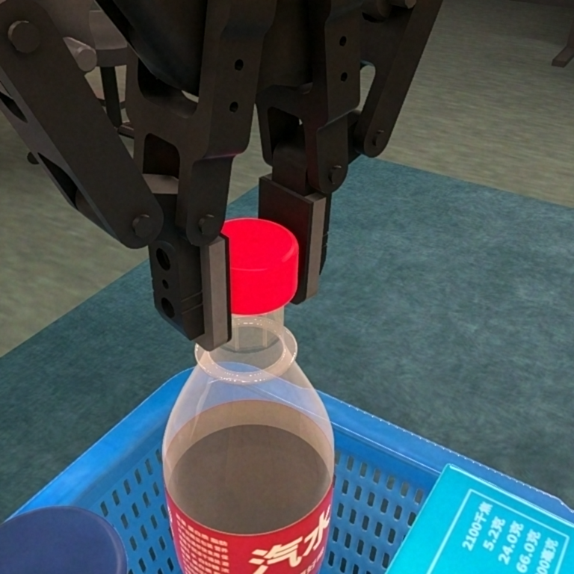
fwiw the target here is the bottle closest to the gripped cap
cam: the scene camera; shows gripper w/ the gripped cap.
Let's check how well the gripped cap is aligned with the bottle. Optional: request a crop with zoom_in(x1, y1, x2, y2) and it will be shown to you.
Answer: zoom_in(180, 190, 330, 340)
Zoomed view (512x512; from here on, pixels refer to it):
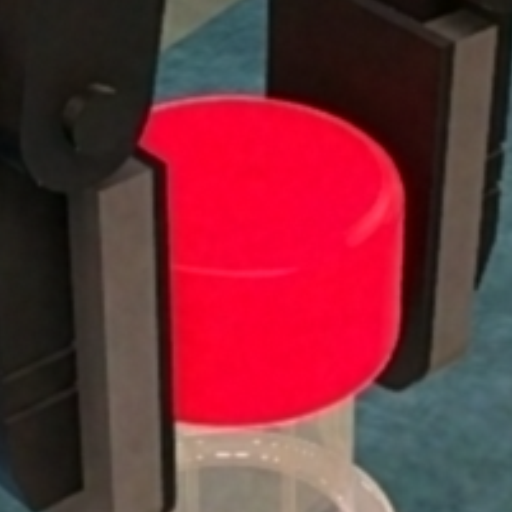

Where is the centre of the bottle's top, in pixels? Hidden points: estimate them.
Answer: [219, 354]

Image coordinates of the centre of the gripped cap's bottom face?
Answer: [233, 334]

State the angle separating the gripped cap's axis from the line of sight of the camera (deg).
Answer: 54°

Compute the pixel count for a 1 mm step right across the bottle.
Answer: 11.3

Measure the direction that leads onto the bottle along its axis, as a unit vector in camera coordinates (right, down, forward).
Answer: [-0.01, 0.82, 0.57]

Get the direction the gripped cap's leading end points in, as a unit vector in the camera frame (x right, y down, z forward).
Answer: [-0.02, 0.81, 0.59]

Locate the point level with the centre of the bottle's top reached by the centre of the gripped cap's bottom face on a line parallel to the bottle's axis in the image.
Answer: [233, 345]

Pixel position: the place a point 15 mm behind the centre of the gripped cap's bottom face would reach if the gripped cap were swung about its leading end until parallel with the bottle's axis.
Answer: [229, 191]

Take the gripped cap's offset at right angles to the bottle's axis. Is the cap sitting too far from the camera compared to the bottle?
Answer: Yes

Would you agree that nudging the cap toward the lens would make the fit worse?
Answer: No
